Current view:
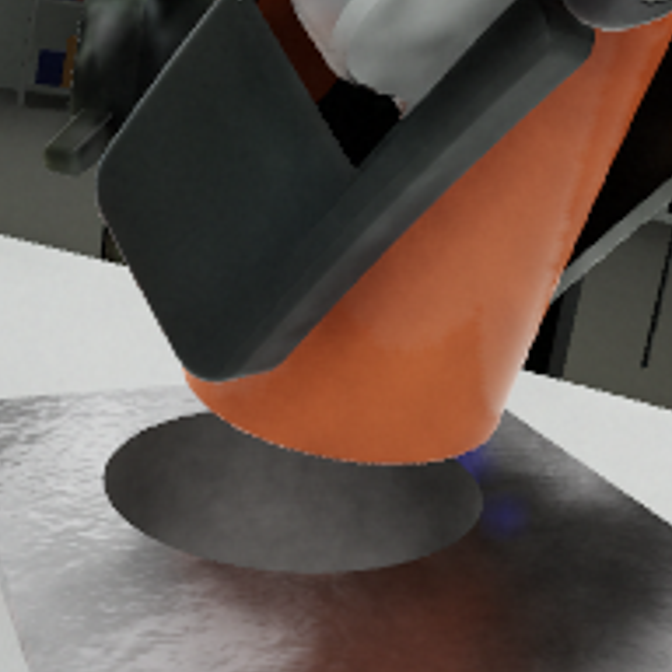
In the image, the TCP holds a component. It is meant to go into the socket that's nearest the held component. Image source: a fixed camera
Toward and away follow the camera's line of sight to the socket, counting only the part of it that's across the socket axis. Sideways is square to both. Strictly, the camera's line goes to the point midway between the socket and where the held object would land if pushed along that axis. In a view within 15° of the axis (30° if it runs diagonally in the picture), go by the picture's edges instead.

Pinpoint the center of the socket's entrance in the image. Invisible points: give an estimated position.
(293, 478)
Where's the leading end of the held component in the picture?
(340, 389)
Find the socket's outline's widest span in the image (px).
380
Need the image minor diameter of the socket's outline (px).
163
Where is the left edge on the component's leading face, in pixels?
(181, 361)
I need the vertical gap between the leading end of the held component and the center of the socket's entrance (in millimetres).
9.0
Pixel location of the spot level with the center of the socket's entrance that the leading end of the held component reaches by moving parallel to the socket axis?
(330, 480)
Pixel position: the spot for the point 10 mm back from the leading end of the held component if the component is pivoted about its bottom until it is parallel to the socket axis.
(354, 283)
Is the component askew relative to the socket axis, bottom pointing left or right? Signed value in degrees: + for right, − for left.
-5
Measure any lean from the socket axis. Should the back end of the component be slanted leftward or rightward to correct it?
It should be slanted leftward.
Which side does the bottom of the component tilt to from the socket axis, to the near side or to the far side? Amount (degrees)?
4° to the far side
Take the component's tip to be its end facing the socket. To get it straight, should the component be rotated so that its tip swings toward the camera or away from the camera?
Toward the camera
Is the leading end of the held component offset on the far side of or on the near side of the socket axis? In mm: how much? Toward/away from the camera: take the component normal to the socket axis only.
0.2 mm to the far side
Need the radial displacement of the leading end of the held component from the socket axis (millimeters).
3.6
